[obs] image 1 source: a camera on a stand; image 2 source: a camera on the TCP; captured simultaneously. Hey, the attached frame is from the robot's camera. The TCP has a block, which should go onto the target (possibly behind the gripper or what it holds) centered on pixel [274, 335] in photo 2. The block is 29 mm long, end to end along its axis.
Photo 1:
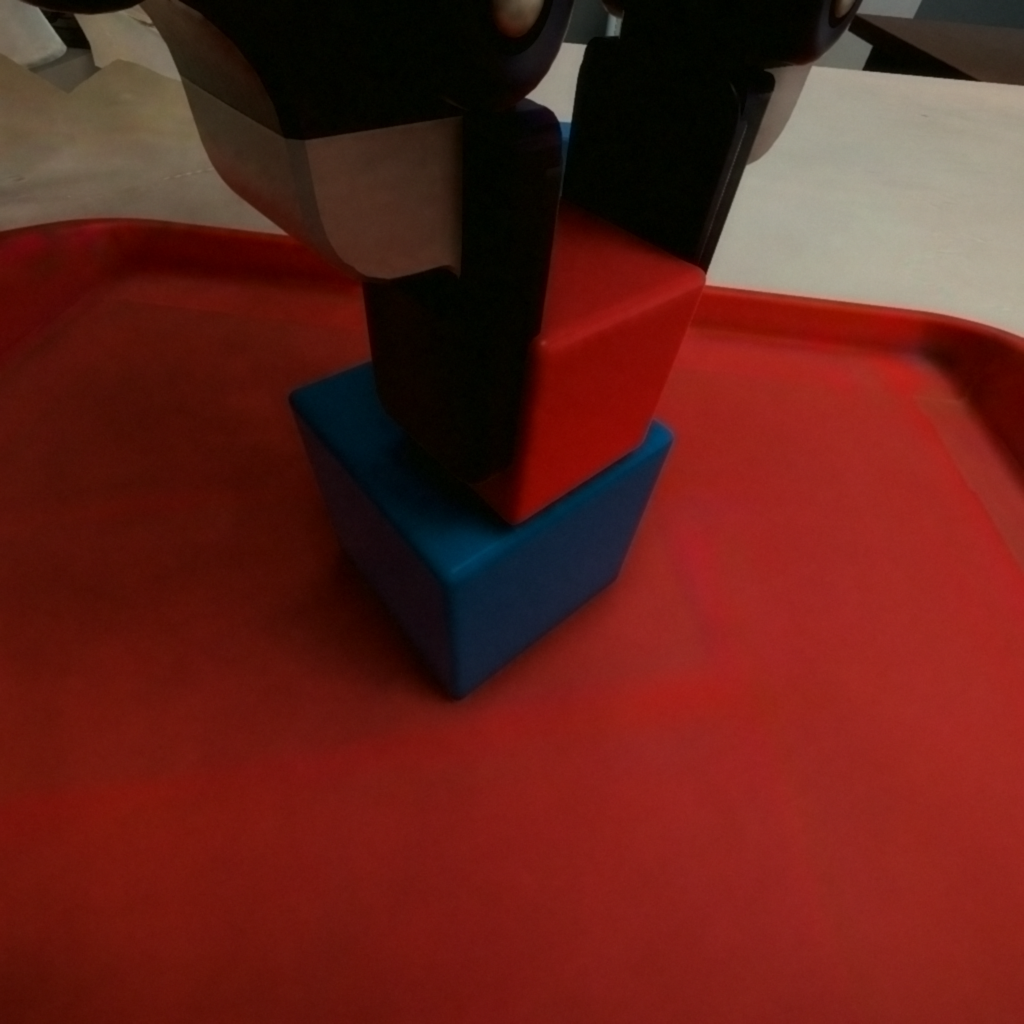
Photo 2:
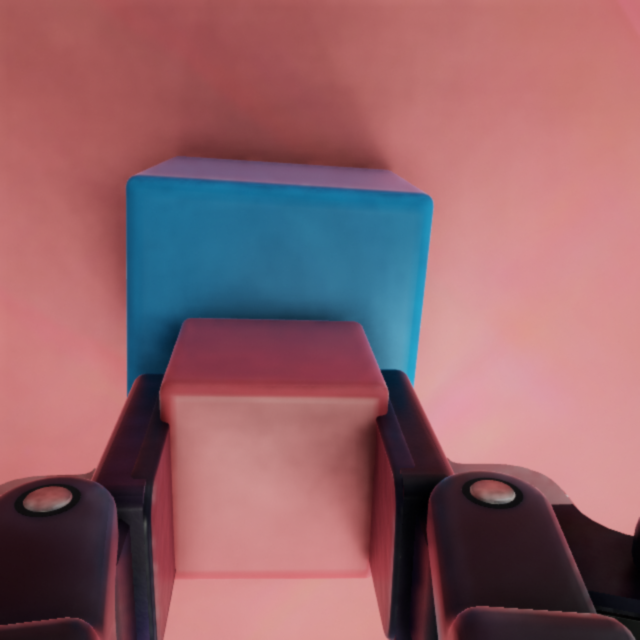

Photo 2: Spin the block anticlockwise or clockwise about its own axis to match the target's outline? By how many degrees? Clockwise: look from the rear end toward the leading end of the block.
Clockwise, 1 degree

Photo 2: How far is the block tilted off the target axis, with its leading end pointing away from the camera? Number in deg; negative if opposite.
-1

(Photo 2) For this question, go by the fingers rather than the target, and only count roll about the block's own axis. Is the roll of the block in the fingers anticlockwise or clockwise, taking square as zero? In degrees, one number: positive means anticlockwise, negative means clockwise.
-1

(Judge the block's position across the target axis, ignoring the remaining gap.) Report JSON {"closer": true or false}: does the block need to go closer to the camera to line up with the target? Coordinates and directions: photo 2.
{"closer": true}

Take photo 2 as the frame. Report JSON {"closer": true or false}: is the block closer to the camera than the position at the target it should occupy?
{"closer": false}

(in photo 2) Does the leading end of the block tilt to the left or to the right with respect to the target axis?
Left

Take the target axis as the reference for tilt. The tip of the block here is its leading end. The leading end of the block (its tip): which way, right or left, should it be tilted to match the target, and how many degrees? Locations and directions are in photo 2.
Right, 2°
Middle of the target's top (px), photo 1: [480, 410]
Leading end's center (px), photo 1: [520, 431]
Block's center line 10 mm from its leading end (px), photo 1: [527, 381]
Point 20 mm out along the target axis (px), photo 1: [481, 303]
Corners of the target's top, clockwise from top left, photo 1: [282, 389], [500, 305], [680, 431], [447, 582]
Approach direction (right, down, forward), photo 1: [-0.06, 0.63, 0.78]
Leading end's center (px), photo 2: [271, 399]
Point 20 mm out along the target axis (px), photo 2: [271, 378]
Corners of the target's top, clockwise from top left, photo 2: [123, 176], [436, 196], [405, 475], [125, 463]
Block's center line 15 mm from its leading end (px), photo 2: [272, 440]
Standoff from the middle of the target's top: 2.6 mm
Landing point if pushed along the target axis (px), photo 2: [271, 393]
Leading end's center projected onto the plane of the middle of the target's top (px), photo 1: [518, 443]

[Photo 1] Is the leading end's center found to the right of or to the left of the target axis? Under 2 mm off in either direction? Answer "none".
Right

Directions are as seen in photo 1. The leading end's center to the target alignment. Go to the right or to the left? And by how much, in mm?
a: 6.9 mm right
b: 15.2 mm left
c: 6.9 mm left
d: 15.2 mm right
c

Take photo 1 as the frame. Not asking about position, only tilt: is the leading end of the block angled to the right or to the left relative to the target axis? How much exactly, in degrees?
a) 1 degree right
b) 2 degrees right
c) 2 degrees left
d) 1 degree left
c
